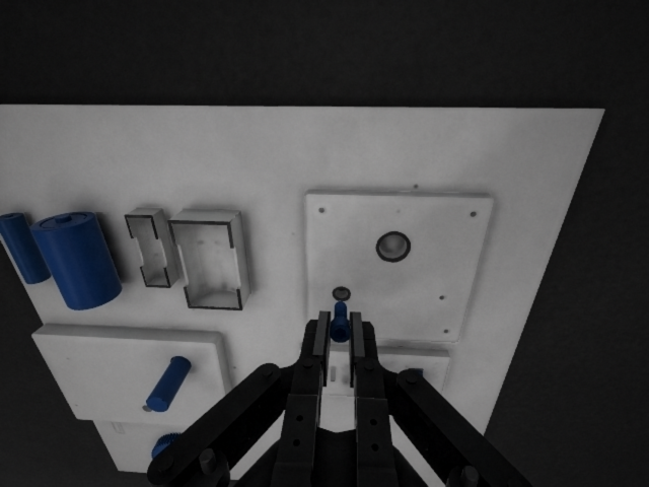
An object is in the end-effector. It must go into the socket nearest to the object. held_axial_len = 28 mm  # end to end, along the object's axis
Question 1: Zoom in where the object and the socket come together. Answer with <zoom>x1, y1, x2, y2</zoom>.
<zoom>290, 240, 400, 350</zoom>
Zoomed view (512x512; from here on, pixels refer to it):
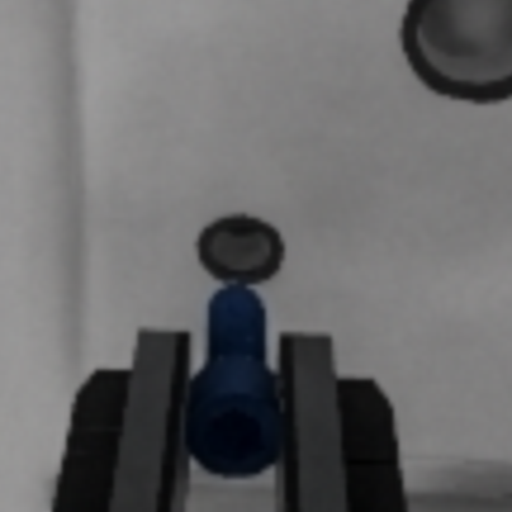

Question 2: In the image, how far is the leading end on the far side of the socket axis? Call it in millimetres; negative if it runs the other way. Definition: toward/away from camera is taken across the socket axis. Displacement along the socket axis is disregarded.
0.2

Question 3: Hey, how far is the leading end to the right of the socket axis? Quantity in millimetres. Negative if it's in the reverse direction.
-0.4

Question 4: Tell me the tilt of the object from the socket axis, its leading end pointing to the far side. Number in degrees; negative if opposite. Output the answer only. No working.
6

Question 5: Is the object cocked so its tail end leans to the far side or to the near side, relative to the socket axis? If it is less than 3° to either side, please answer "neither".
Near side

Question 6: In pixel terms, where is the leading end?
x=236, y=309

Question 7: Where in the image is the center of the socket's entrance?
x=240, y=250

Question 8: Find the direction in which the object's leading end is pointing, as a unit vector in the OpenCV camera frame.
[0.06, -0.35, 0.93]

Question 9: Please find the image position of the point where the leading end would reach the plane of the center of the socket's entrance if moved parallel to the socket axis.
x=238, y=251

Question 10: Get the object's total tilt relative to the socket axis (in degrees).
6
